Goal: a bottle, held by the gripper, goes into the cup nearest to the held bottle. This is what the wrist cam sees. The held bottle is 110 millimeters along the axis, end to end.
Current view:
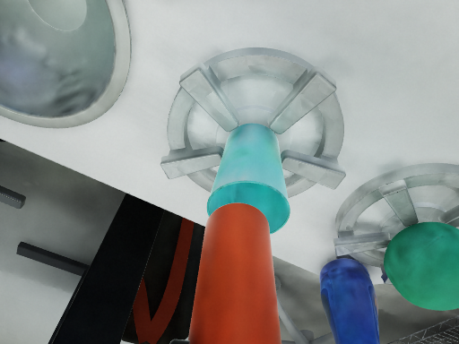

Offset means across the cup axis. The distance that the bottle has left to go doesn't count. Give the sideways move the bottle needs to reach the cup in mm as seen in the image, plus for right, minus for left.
+5.2 mm

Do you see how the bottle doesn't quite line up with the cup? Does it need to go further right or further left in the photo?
It needs to go further right.

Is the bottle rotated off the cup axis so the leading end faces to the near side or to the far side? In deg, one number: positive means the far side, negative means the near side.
14

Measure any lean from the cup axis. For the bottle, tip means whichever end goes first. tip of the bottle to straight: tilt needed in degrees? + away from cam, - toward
-14°

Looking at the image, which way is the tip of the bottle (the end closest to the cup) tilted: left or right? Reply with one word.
left

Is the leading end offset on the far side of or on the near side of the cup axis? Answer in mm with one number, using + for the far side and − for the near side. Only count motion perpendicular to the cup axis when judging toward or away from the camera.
0.6

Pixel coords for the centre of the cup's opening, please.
(247, 212)

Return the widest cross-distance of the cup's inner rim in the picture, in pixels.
79

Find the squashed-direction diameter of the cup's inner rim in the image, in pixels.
53

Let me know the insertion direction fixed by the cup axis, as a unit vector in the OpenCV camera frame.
[0.10, -0.65, 0.76]

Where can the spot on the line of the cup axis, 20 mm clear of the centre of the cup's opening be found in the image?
(245, 240)

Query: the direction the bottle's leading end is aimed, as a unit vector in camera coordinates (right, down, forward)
[0.01, -0.46, 0.89]

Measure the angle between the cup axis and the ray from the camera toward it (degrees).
48

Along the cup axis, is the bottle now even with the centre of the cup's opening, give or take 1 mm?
No

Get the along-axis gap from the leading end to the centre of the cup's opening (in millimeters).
12.1

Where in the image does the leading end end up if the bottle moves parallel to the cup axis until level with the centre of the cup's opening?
(238, 211)

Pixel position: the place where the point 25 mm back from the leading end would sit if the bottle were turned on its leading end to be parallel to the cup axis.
(233, 268)

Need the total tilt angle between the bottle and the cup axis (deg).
14
